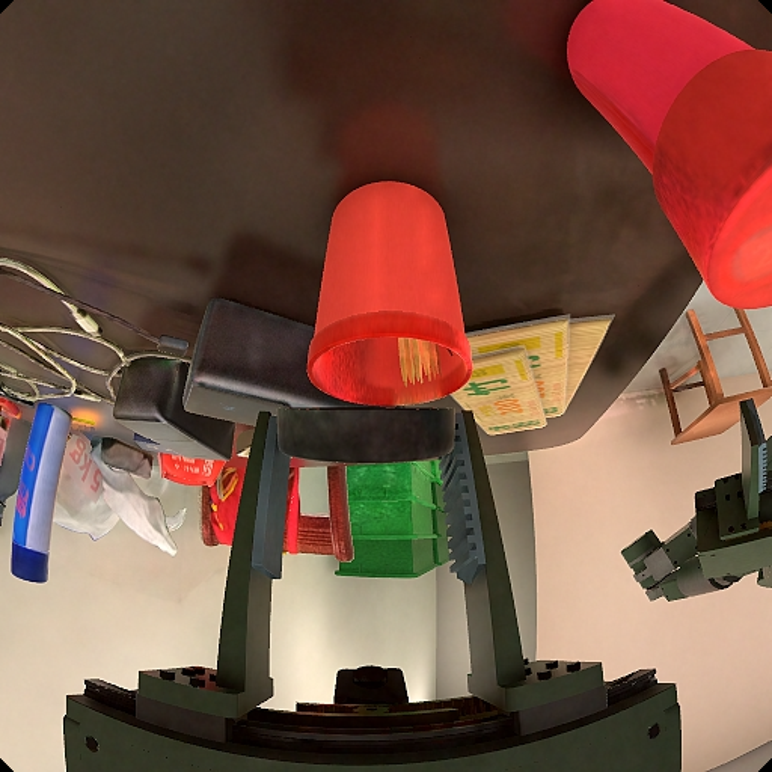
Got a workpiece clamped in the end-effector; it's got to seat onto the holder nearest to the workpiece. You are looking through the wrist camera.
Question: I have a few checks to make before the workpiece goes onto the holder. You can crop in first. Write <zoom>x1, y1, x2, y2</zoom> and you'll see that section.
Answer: <zoom>150, 200, 580, 630</zoom>
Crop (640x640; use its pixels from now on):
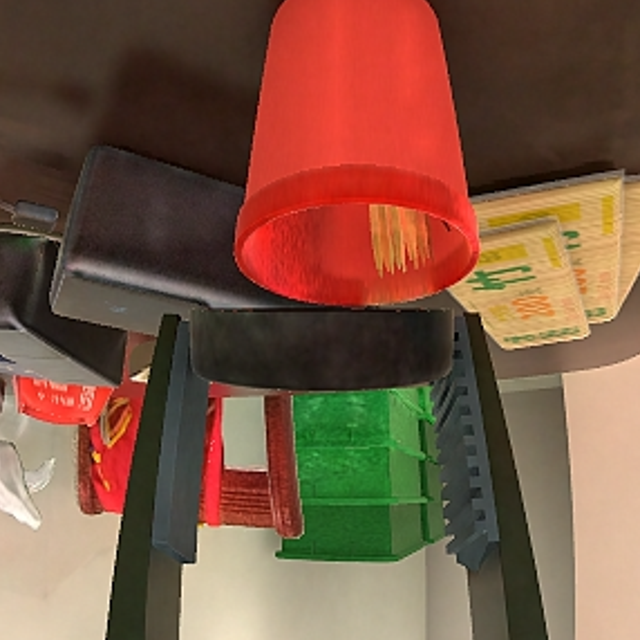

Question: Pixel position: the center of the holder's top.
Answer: (357, 263)

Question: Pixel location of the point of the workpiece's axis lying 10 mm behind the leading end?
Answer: (321, 359)

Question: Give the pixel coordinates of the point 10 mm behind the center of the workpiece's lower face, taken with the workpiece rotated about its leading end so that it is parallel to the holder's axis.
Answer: (321, 358)

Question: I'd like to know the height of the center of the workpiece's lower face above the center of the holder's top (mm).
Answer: 10

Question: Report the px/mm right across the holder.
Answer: 4.9

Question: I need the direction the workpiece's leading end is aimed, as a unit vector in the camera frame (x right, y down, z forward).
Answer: [0.00, -1.00, 0.05]

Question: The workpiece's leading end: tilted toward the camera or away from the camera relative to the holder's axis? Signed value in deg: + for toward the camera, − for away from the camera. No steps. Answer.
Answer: 20.7

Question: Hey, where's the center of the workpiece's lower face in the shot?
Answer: (321, 309)

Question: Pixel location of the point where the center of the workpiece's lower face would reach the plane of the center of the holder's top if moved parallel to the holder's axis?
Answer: (322, 265)
